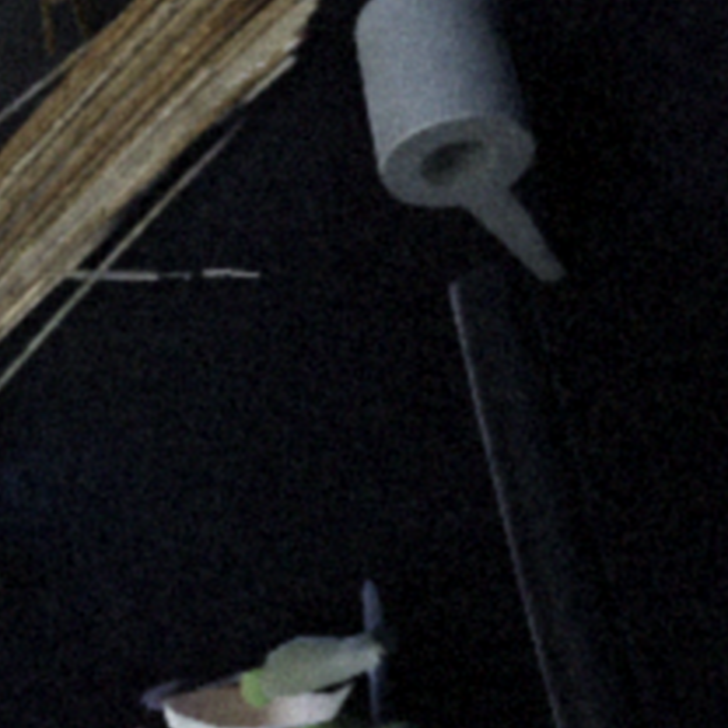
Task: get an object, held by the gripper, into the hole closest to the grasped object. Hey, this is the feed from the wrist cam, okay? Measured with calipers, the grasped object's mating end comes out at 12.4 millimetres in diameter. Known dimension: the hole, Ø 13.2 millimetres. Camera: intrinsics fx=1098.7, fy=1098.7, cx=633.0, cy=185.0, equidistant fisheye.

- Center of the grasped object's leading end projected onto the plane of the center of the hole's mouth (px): [462, 170]
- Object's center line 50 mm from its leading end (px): [567, 595]
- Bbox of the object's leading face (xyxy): [450, 261, 527, 300]
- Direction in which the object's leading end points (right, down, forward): [-0.27, -0.82, 0.50]
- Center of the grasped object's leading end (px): [489, 281]
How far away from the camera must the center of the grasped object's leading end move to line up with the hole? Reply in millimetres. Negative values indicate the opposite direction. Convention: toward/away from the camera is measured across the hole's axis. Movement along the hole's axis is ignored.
-2.0
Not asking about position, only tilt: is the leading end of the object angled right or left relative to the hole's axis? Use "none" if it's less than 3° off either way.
none
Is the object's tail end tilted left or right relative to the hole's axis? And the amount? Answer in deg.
Left, 1°
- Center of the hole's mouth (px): [458, 164]
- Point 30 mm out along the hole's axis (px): [499, 328]
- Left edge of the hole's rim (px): [419, 173]
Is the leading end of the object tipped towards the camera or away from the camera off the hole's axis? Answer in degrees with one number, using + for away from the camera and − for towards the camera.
0
